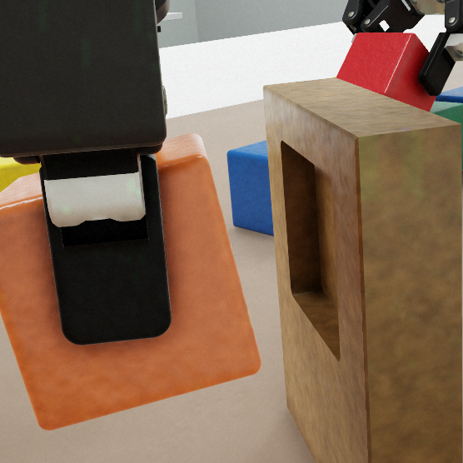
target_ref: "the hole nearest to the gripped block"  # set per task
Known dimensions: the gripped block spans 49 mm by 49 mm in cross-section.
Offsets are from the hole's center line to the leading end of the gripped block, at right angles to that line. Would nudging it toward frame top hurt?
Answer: Yes
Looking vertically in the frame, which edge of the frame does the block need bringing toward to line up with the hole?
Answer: The bottom edge
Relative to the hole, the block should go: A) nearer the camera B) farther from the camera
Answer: B
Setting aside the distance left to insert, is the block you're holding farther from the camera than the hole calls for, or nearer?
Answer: Nearer
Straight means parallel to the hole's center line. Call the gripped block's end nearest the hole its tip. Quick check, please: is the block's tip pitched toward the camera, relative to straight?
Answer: Yes
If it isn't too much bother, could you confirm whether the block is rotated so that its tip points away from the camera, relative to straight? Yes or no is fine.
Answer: No
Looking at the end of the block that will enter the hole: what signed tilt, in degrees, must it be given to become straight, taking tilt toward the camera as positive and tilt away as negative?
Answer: -8°
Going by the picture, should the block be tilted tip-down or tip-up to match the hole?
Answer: tip-down
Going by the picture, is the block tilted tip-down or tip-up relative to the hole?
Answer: tip-up
